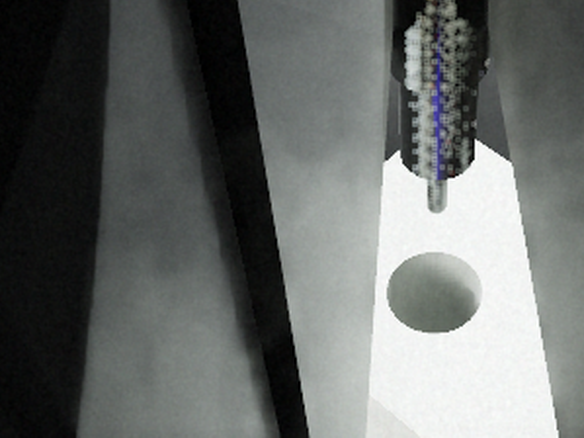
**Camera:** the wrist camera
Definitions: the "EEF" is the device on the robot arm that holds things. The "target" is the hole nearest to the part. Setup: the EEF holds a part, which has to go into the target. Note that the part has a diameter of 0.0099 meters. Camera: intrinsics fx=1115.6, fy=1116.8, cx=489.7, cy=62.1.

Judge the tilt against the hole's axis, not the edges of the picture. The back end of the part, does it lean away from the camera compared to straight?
Yes
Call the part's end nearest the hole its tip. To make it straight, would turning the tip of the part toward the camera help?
No
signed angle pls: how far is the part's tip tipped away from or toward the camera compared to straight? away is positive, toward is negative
-4°
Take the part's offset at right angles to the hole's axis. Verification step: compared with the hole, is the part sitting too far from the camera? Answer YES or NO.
NO
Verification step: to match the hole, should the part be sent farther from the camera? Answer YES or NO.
YES
